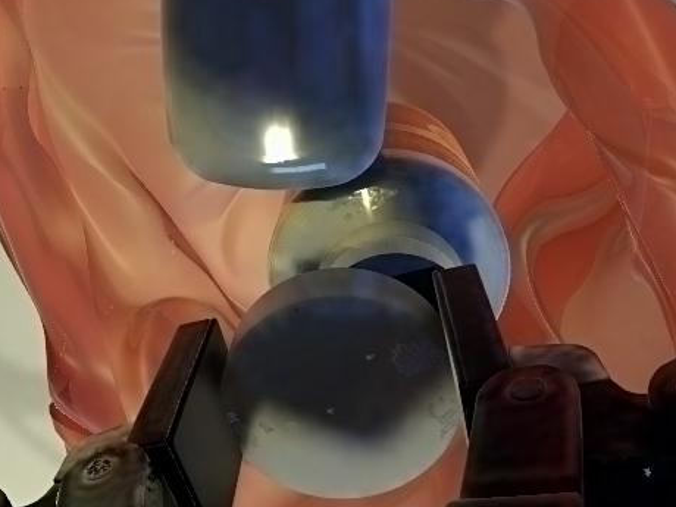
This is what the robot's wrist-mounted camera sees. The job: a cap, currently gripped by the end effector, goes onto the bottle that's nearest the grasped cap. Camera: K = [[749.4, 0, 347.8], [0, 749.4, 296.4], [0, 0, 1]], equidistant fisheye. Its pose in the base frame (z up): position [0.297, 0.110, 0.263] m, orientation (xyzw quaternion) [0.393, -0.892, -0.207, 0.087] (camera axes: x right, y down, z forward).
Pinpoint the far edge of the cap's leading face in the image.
(347, 461)
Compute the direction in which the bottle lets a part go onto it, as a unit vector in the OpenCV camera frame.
[0.01, -0.44, 0.90]
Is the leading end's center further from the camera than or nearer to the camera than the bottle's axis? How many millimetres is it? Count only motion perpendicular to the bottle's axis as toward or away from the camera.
2 mm nearer
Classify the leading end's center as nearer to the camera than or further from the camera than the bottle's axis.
Nearer
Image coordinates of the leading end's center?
(341, 372)
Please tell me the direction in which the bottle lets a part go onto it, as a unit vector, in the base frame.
[0.00, 0.00, -1.00]
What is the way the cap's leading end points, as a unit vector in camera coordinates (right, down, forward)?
[0.00, -0.43, 0.90]
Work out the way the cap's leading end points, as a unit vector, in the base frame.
[0.00, 0.01, -1.00]
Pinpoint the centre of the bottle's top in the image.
(394, 325)
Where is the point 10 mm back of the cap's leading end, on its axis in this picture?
(341, 404)
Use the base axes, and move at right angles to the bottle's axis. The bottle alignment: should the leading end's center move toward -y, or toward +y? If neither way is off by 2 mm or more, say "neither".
-y
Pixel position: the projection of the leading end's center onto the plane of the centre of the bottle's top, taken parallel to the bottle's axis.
(343, 316)
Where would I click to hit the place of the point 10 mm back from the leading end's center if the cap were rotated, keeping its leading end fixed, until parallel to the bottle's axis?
(341, 404)
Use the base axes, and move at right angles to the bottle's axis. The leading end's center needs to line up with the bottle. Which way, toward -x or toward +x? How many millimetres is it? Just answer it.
8 mm -x
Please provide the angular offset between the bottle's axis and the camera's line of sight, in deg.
28.3
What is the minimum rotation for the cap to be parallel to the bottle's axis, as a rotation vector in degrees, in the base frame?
[0, 0, 0]
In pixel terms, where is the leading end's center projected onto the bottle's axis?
(400, 381)
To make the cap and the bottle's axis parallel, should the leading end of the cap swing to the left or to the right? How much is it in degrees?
0.2° right
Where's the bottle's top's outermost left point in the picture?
(315, 328)
